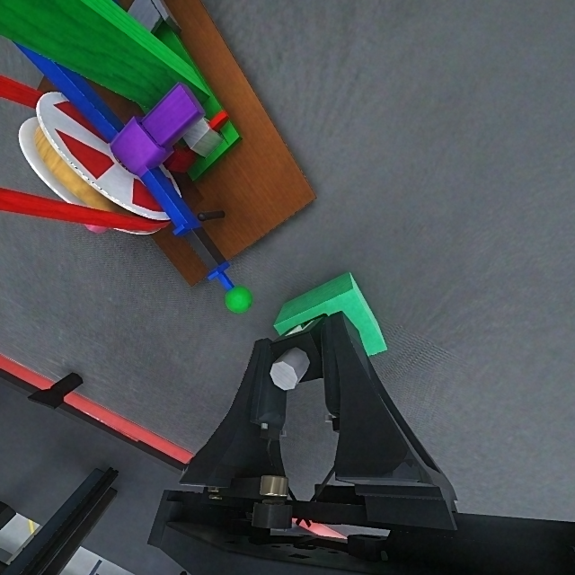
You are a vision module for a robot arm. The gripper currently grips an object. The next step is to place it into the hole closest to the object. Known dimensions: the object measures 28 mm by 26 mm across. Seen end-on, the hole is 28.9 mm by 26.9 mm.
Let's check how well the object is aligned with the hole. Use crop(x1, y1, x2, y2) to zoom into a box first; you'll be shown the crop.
crop(230, 260, 390, 420)
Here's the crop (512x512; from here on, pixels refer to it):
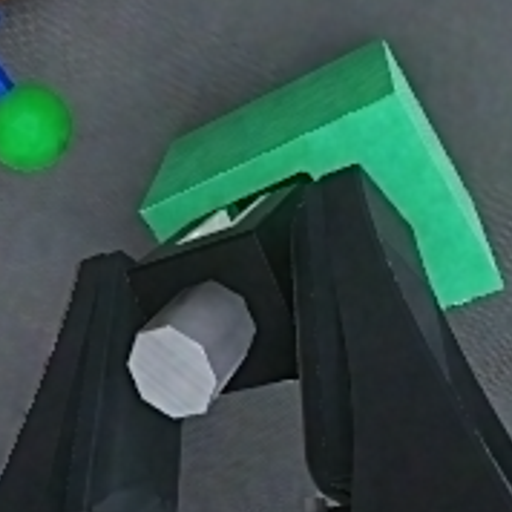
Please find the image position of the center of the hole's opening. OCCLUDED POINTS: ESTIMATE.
[278, 243]
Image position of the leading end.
[270, 258]
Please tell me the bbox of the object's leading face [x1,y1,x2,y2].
[190, 180, 357, 330]
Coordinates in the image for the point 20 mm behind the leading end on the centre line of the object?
[235, 297]
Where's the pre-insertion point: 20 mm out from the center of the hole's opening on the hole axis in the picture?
[271, 300]
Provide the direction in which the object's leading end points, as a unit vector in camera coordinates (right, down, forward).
[0.43, -0.15, 0.89]
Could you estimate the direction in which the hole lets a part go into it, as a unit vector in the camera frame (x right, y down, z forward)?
[0.19, -0.36, 0.91]
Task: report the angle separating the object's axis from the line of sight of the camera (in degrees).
29°
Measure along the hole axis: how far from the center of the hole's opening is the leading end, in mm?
9 mm
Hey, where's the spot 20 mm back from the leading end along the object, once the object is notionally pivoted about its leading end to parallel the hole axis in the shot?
[261, 321]
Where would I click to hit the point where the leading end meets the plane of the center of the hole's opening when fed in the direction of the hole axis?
[273, 233]
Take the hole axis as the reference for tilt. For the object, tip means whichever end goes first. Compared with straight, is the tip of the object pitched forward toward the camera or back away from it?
The tip is pitched back away from the camera.
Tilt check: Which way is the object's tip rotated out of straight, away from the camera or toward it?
The tip is rotated 10° away from the camera.
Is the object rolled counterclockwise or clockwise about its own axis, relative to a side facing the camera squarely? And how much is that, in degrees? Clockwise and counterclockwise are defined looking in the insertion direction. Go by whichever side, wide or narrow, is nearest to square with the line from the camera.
clockwise, 28°
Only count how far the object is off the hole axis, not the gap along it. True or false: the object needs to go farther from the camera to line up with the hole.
True
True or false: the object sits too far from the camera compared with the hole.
False
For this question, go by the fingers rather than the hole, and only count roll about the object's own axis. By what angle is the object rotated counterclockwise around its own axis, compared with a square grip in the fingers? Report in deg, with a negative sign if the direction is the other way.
0
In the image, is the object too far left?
Yes
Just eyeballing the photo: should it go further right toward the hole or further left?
It should go further right.
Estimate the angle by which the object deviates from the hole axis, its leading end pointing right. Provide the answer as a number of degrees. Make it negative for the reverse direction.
15
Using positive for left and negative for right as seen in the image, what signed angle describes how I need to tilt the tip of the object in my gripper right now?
15°
